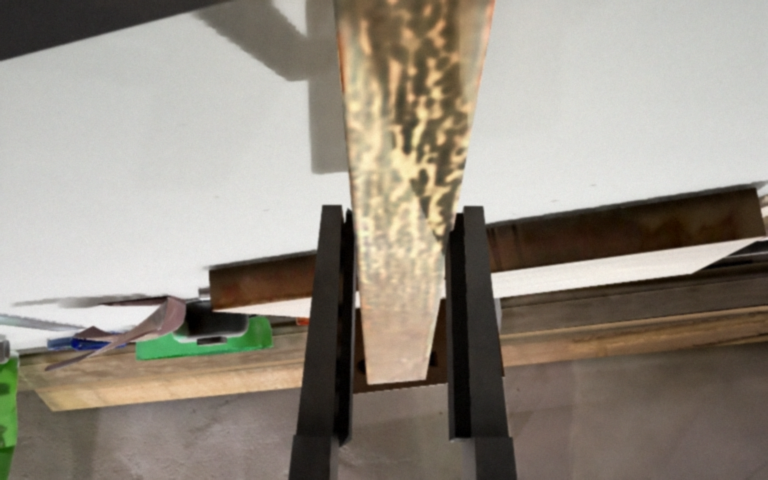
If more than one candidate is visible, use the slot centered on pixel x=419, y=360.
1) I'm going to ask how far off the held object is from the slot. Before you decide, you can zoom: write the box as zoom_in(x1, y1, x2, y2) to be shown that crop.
zoom_in(310, 260, 530, 480)
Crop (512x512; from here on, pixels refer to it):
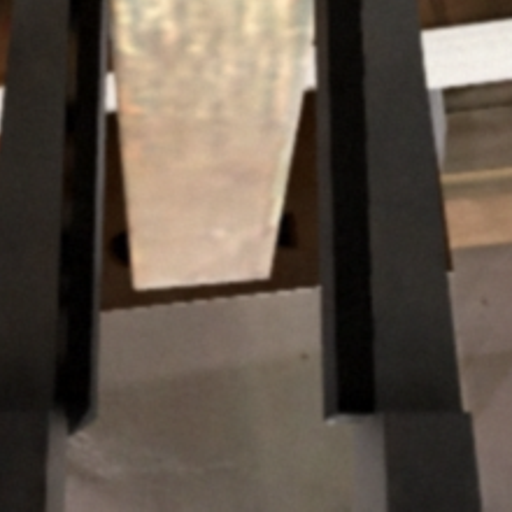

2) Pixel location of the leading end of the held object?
(199, 267)

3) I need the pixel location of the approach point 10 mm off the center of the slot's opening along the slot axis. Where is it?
(255, 235)

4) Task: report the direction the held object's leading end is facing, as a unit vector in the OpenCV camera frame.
[0.00, 0.48, 0.88]

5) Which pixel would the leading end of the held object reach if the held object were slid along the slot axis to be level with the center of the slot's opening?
(195, 240)

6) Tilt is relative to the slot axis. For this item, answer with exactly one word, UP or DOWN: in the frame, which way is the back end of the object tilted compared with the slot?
UP

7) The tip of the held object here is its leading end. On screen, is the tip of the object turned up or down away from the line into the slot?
down

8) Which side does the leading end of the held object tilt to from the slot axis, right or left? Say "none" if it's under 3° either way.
none

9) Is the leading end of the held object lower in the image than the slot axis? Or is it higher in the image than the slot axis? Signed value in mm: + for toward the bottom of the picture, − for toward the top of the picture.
1.8

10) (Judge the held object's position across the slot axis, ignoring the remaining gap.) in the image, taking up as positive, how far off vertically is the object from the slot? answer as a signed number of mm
-1.8 mm

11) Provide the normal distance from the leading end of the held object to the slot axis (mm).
17.5 mm
